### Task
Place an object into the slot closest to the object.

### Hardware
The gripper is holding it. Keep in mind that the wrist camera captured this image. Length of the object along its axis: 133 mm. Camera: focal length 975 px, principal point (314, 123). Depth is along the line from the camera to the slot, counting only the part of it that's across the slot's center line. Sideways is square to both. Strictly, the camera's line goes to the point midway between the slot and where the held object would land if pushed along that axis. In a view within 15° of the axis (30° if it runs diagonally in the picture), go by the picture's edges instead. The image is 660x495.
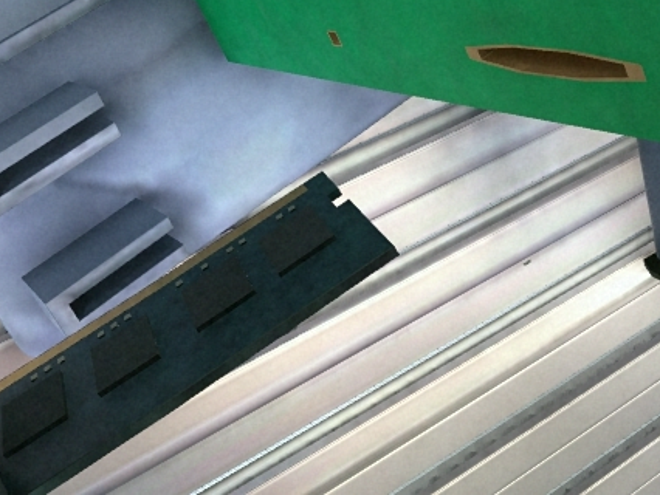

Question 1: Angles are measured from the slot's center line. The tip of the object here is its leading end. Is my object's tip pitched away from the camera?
No.

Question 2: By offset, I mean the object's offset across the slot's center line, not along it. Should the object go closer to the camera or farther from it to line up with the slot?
Closer

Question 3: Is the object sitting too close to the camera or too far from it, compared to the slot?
Too far

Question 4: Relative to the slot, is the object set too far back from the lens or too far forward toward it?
Too far back from the lens, 2.5 mm.
